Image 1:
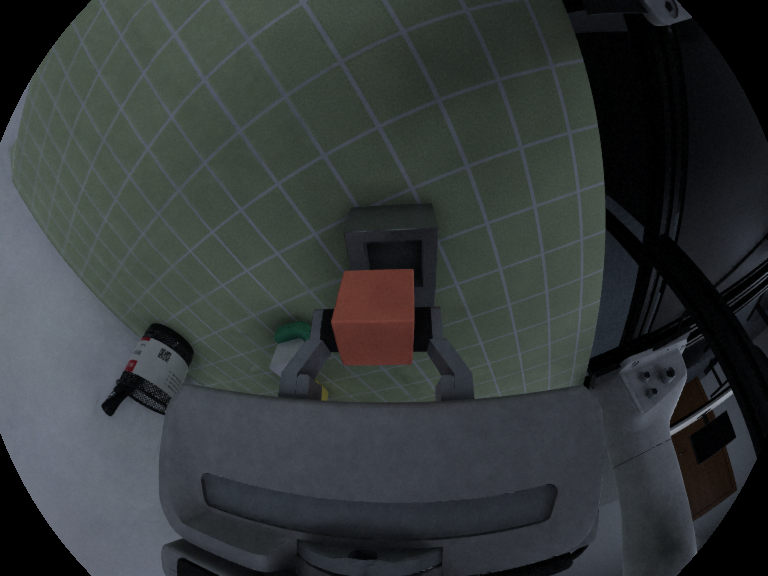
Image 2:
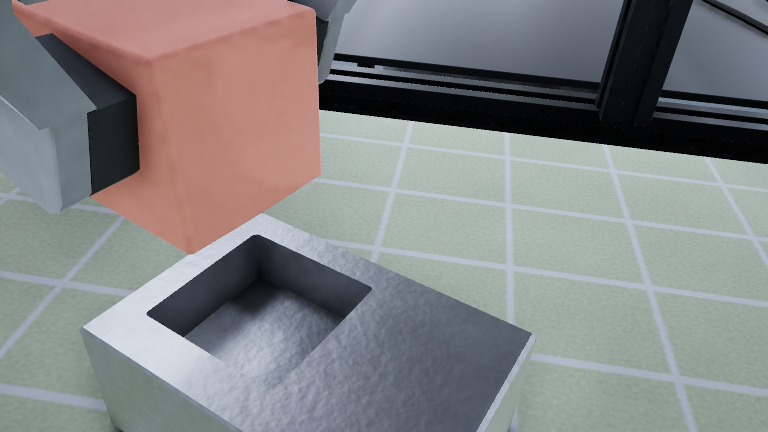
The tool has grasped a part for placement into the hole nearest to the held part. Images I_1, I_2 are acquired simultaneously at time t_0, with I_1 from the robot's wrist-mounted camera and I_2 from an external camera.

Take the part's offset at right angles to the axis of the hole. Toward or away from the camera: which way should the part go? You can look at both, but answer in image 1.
Away from the camera
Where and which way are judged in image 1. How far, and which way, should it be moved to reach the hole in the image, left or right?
7.9 mm right
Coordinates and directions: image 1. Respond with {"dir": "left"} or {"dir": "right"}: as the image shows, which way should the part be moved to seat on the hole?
{"dir": "right"}
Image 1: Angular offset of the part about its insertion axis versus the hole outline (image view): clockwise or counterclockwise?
clockwise
